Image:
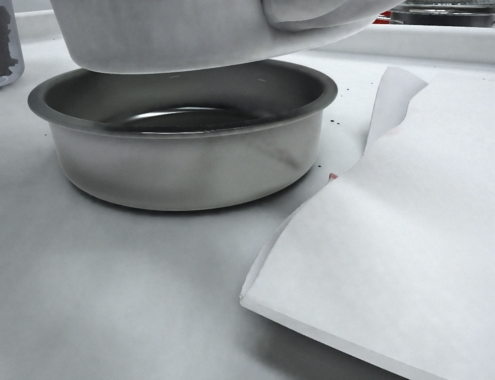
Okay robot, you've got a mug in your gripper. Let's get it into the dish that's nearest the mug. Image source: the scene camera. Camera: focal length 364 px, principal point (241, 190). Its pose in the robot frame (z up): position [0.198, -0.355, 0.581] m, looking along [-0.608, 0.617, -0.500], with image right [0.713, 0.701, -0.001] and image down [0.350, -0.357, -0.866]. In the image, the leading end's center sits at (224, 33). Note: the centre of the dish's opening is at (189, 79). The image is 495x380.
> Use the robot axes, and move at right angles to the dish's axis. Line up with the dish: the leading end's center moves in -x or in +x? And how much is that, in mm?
-x, 19.7 mm
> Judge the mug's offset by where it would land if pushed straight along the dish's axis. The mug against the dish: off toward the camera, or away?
toward the camera
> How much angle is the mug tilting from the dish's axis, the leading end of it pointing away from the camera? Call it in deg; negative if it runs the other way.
1
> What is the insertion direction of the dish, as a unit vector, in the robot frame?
[0.00, 0.00, -1.00]
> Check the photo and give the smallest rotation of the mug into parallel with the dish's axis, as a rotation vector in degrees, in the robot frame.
[-7, 4, 0]
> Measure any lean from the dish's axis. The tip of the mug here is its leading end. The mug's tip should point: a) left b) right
a
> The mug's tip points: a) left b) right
b
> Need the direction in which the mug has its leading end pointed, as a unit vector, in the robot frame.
[0.07, 0.12, -0.99]
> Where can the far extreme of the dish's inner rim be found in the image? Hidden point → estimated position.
(192, 55)
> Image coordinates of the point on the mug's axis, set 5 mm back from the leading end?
(221, 14)
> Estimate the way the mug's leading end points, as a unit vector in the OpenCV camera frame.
[0.13, 0.84, 0.53]
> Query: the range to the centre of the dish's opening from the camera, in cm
13.0 cm
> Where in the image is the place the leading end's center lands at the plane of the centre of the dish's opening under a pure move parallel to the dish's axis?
(225, 91)
